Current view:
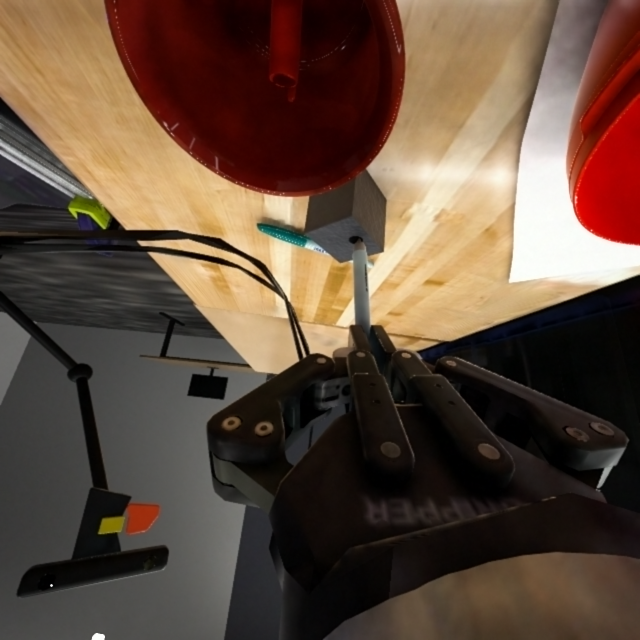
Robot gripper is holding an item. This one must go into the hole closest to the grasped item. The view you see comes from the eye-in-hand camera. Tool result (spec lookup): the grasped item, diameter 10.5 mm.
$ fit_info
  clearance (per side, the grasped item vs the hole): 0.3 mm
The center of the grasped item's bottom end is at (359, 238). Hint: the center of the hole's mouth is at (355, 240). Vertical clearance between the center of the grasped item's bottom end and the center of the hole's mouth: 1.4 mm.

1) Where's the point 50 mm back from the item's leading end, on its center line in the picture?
(361, 296)

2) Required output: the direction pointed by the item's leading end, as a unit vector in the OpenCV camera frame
[0.03, -0.91, 0.42]

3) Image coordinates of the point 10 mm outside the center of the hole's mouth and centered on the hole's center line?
(354, 251)

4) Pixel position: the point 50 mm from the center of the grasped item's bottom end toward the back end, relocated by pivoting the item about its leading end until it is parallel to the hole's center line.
(354, 300)

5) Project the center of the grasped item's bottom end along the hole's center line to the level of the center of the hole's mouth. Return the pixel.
(359, 236)

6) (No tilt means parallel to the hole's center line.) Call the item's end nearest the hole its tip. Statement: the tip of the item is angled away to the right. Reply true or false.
false

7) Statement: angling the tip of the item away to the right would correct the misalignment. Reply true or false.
true

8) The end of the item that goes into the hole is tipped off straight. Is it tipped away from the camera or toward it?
away

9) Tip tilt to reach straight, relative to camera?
8° toward the camera.

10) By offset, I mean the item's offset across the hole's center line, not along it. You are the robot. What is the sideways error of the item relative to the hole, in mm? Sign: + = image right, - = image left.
+2.4 mm

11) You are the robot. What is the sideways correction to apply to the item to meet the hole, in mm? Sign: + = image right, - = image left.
-2.4 mm

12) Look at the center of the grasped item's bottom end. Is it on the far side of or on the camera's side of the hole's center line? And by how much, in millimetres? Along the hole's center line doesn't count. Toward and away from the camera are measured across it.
camera's side, 4.5 mm
